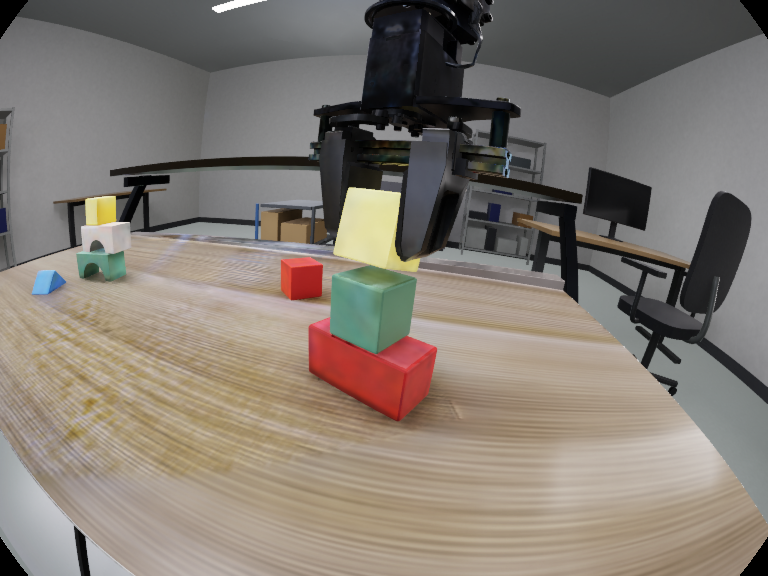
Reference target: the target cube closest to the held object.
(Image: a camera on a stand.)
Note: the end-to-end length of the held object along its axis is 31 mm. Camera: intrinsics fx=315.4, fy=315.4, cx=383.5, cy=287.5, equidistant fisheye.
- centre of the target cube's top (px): x=375, y=275
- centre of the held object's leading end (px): x=376, y=263
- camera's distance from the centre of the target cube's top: 14.5 cm
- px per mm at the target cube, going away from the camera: 0.6
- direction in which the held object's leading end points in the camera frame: [-0.22, 0.96, 0.14]
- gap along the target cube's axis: 0.6 cm
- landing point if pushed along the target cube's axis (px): x=375, y=275
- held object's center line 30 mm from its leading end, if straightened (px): x=382, y=197

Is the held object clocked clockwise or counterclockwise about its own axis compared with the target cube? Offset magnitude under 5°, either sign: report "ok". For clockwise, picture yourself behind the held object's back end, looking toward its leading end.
ok

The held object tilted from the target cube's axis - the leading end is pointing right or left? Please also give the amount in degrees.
left, 7.5°

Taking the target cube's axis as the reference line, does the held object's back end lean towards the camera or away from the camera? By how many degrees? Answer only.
away, 10.1°

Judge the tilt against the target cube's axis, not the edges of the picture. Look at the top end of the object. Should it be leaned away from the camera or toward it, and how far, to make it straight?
Toward the camera, 10.1 degrees

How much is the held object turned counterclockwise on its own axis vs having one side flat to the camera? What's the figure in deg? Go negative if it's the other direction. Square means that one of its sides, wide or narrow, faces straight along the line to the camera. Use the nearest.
-33.5
